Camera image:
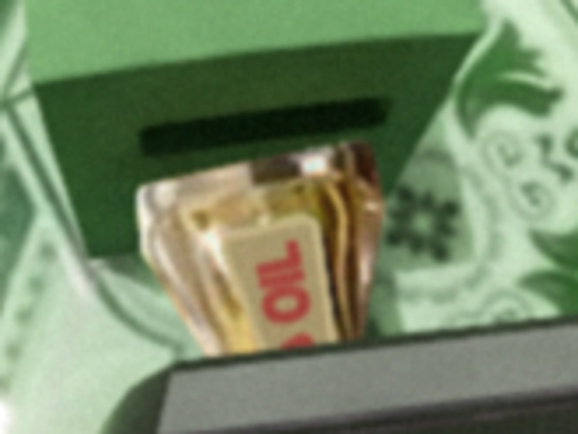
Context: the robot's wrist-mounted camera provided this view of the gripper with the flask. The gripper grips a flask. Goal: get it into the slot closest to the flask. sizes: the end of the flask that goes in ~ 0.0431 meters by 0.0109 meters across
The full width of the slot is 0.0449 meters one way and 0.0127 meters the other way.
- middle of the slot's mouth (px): [267, 125]
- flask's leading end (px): [253, 167]
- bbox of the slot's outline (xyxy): [137, 94, 398, 159]
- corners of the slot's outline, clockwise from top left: [137, 127], [398, 94], [383, 127], [140, 159]
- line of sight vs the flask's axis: 71.0°
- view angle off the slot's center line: 64.4°
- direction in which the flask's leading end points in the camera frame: [-0.21, -0.97, 0.09]
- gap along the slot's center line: 4.8 mm
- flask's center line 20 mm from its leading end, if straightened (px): [274, 272]
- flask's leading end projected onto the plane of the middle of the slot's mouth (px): [248, 143]

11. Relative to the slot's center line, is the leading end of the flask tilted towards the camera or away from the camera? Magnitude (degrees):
4.2° towards

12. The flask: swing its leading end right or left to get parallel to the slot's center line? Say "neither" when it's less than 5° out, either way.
neither

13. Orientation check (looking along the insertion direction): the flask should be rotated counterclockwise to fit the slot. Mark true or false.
False

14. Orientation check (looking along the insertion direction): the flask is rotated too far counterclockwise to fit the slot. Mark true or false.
True

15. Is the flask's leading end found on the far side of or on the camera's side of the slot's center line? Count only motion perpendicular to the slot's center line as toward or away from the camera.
far side
